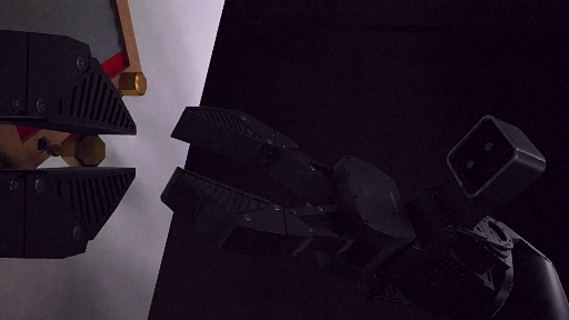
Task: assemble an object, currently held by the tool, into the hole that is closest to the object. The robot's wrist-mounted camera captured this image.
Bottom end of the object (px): (47, 150)
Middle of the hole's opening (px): (43, 145)
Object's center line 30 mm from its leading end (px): (83, 150)
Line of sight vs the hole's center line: 54°
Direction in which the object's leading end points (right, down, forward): [-0.82, -0.01, 0.57]
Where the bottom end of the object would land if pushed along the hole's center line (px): (39, 150)
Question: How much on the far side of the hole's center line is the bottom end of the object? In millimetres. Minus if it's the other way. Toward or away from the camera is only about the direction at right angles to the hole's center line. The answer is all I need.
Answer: -2.8
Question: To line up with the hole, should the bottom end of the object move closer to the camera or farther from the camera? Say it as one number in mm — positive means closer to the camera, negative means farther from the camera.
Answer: -2.8
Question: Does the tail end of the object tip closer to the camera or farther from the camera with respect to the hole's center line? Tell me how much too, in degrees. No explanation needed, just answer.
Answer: Closer, 26°
